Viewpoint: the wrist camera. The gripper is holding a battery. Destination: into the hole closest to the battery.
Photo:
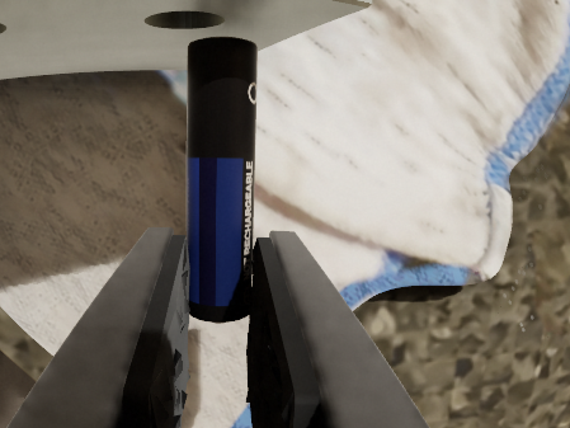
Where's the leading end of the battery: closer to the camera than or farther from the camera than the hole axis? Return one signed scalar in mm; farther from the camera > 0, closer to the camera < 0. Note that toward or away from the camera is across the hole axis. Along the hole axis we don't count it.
+2.6
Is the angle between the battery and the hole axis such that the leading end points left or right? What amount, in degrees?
0 deg
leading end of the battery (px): (222, 41)
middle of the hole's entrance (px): (184, 20)
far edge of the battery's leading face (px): (221, 48)
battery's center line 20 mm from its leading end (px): (220, 170)
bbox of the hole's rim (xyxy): [144, 10, 224, 29]
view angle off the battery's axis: 78 deg
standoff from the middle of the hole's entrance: 2.7 mm
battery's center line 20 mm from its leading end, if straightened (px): (221, 169)
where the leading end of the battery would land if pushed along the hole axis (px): (223, 24)
